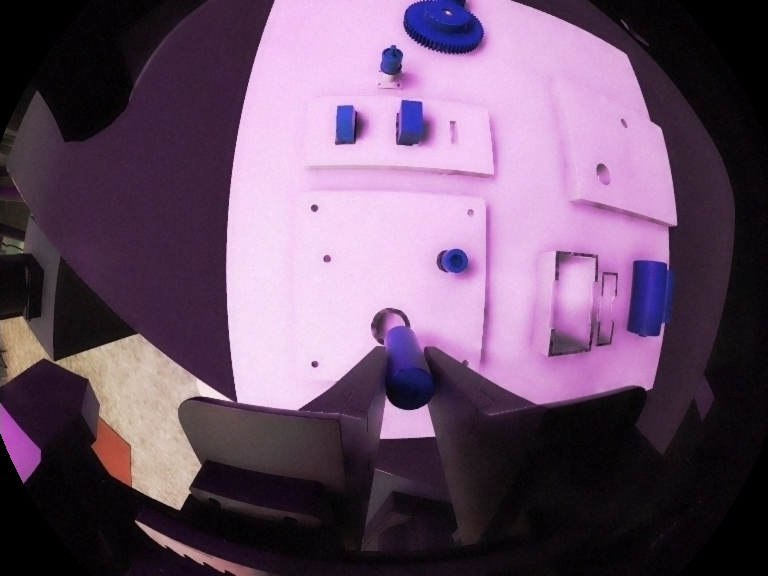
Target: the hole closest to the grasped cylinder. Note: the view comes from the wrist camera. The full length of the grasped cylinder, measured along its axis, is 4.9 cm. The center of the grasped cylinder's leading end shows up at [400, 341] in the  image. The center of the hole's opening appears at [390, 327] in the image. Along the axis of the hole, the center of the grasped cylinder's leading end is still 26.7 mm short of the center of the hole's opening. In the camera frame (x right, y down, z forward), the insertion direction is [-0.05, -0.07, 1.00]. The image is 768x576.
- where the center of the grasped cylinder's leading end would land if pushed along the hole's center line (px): [395, 329]
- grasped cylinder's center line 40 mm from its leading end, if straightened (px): [413, 371]
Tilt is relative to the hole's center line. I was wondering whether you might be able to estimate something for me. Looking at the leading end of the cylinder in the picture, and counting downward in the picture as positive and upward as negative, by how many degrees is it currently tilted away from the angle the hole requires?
-3°
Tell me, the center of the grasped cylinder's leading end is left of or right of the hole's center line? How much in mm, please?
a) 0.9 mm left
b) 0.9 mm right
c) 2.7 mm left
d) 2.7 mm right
d
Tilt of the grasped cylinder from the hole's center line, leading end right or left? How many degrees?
right, 3°
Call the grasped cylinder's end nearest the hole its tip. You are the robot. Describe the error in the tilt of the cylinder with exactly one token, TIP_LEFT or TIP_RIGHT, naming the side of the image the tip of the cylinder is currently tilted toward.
TIP_RIGHT
